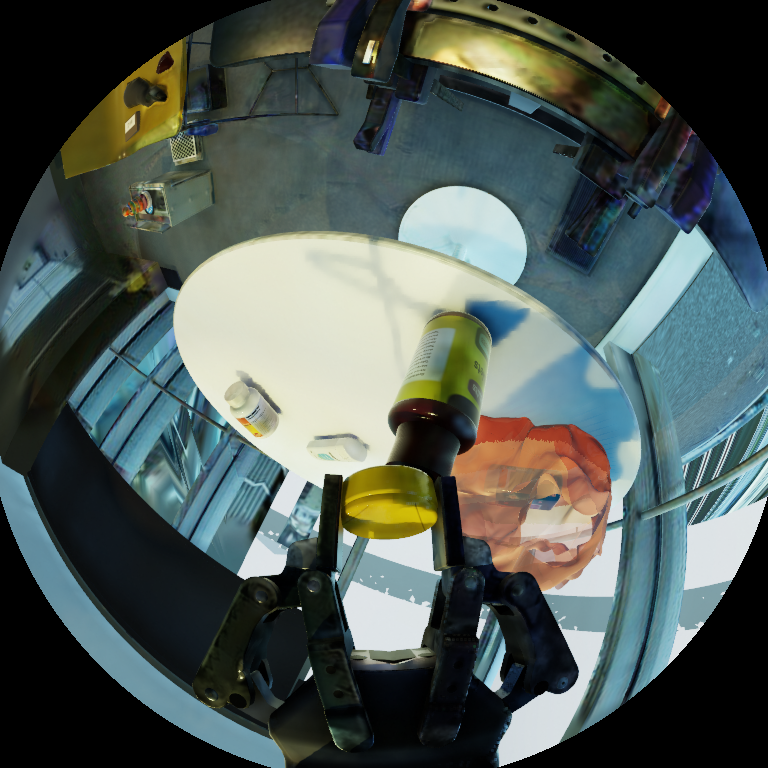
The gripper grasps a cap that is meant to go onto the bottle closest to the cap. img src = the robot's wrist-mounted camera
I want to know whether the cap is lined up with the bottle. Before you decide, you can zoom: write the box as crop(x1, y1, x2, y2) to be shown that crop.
crop(280, 370, 470, 560)
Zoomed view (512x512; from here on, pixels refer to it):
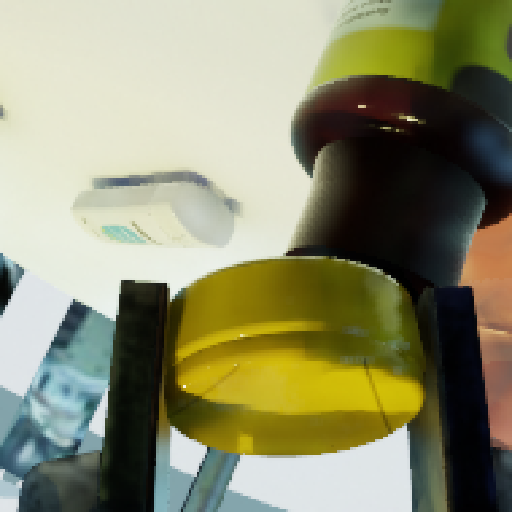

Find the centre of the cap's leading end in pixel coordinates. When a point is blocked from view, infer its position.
(289, 326)

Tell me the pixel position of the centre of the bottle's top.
(366, 287)

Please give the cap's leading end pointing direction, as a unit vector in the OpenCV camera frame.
[-0.03, -0.62, 0.79]

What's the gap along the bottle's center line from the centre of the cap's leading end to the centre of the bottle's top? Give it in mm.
15 mm

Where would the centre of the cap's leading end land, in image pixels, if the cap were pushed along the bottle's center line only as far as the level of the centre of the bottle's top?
(320, 244)

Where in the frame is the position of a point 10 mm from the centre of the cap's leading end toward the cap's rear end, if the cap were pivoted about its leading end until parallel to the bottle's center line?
(267, 382)

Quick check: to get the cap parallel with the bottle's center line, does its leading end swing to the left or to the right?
Right

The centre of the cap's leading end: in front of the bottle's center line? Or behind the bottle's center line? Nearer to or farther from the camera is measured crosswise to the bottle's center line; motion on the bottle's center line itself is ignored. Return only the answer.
In front

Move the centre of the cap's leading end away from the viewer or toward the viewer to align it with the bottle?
Away

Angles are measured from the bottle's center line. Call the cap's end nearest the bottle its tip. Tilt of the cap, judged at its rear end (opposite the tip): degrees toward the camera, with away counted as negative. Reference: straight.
17°

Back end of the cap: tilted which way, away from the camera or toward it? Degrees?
Toward the camera, 17°
